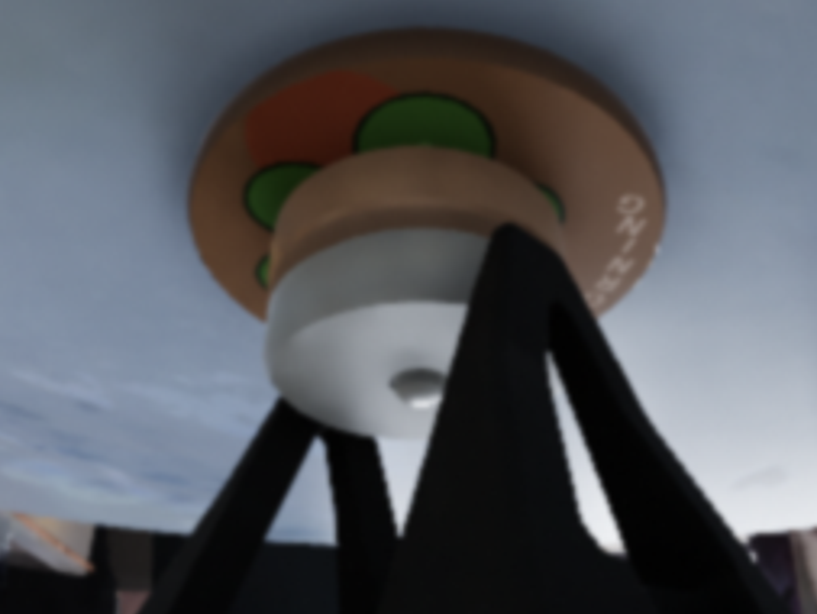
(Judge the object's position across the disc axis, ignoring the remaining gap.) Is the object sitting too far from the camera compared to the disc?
Yes

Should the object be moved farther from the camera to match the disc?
No
